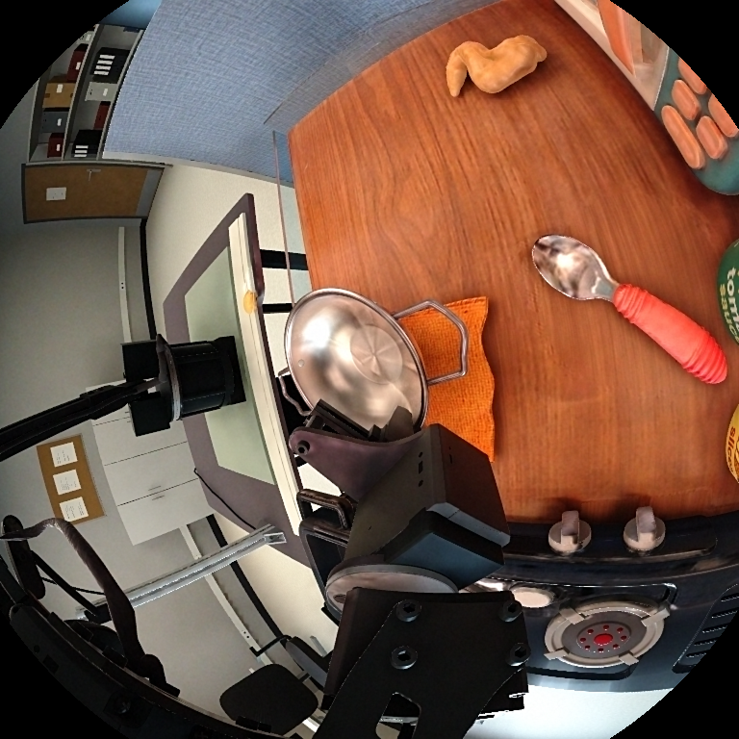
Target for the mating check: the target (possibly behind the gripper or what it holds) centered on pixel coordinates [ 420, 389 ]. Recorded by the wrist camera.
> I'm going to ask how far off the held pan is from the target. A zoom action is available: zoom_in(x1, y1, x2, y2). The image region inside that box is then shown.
zoom_in(180, 170, 590, 580)
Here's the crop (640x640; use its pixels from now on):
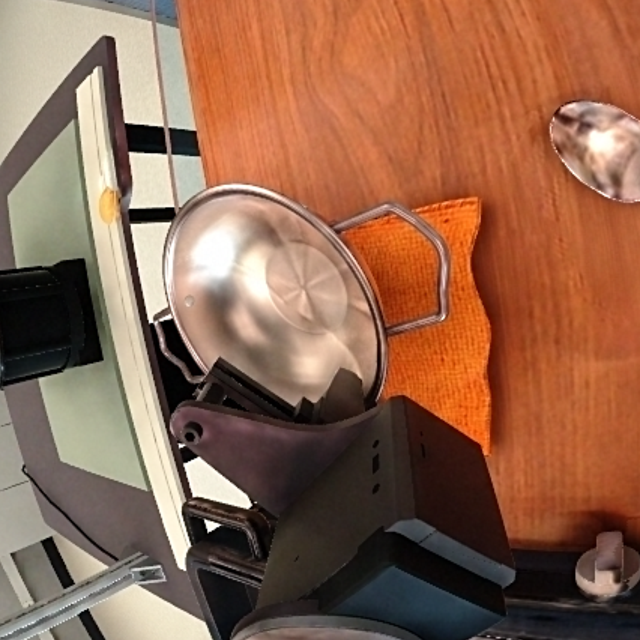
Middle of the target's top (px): (375, 341)

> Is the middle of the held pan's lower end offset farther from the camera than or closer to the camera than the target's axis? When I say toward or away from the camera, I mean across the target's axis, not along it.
Farther

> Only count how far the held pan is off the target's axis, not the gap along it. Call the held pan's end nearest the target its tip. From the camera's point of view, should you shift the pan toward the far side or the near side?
The near side
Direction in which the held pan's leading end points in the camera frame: [0.57, -0.43, 0.70]
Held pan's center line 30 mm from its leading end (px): (258, 322)
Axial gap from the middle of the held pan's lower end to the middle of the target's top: 25.6 mm

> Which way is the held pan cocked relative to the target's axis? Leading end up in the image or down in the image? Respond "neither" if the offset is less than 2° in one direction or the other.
Up

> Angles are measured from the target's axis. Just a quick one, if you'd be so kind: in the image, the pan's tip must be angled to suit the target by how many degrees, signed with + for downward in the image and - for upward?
+16°
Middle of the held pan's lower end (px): (305, 288)
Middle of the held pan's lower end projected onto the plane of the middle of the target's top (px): (341, 281)
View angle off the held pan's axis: 43°
